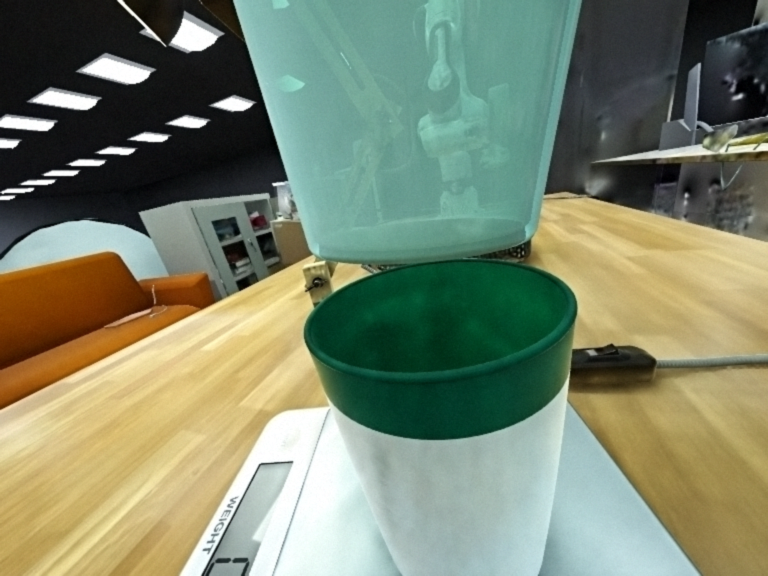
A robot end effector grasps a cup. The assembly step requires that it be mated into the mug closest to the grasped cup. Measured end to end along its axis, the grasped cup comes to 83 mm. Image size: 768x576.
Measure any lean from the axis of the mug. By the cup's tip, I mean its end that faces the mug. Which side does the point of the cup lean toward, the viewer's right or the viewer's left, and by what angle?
The viewer's left, 5°

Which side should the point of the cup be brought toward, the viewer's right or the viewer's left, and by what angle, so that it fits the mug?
The viewer's right, 5°

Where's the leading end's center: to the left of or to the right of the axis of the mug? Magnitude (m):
left, 0.0004 m

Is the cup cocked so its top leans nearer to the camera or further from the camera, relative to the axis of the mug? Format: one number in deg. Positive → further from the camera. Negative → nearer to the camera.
2

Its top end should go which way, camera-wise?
Toward the camera.
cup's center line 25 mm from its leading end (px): (410, 141)
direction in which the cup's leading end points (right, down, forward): [0.10, 0.94, 0.32]
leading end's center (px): (416, 240)
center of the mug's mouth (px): (426, 294)
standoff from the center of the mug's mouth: 0.0169 m
